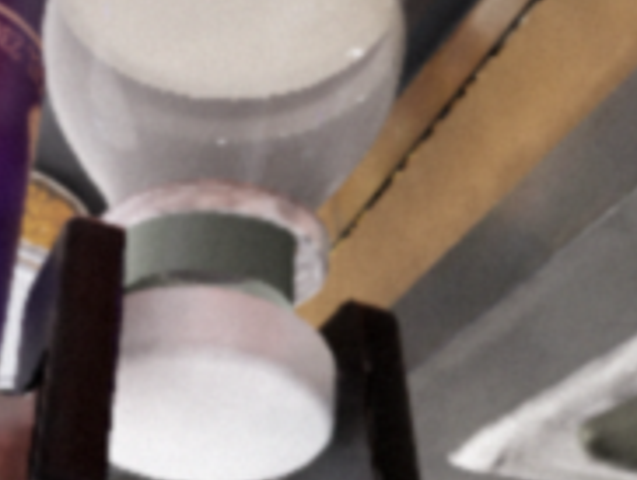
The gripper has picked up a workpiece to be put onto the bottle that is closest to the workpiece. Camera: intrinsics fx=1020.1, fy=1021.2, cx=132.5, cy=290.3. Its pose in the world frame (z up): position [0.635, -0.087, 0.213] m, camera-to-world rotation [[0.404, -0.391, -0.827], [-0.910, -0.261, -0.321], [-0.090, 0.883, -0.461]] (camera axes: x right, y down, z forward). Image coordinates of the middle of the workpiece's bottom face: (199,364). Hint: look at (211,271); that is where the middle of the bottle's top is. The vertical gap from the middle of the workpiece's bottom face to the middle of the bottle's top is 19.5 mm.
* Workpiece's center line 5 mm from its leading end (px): (196,397)
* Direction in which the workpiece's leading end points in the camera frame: [0.12, -0.81, 0.58]
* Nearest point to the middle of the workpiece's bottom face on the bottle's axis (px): (204,393)
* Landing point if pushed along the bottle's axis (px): (208,237)
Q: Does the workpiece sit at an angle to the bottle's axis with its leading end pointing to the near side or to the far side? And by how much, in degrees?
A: Far side, 8°
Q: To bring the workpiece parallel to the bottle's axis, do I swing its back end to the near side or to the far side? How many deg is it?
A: Far side, 8°
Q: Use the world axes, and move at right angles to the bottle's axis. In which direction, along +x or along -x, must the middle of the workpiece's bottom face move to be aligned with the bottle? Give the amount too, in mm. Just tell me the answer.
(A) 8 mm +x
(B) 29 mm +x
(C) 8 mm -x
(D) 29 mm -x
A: C
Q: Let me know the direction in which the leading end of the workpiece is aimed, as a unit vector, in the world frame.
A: [-0.11, -0.08, -0.99]
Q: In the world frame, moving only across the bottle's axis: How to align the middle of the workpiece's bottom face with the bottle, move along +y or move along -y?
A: -y
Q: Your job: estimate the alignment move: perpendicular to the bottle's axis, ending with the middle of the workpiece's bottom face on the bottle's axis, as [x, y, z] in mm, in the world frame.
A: [-8.5, -5.1, 0.0]
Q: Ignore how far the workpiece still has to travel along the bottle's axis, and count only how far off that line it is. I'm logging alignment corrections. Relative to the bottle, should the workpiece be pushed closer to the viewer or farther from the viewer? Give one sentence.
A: It should be pushed farther from the viewer.
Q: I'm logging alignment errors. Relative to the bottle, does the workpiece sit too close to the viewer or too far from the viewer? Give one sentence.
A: It sits too close to the viewer.
